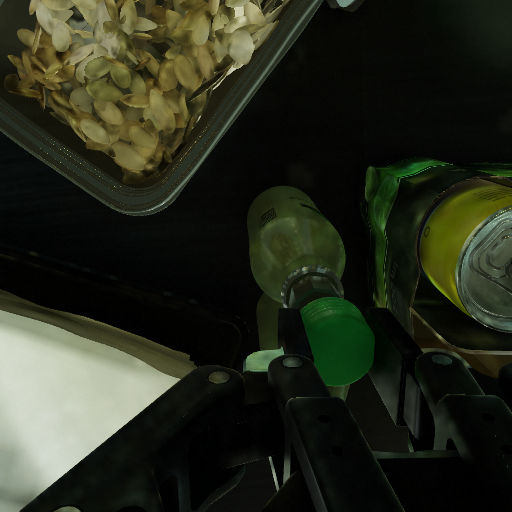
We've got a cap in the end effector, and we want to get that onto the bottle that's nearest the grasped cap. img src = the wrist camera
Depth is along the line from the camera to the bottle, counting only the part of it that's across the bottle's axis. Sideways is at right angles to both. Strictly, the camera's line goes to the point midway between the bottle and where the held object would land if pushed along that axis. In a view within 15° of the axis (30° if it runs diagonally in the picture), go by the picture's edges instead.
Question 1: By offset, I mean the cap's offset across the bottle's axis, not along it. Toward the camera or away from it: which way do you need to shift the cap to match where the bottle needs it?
Toward
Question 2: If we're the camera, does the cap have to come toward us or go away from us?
toward us
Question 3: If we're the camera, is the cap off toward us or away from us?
away from us
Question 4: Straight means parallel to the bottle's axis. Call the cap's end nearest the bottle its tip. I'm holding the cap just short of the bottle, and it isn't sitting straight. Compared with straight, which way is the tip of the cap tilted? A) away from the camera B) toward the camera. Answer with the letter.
A
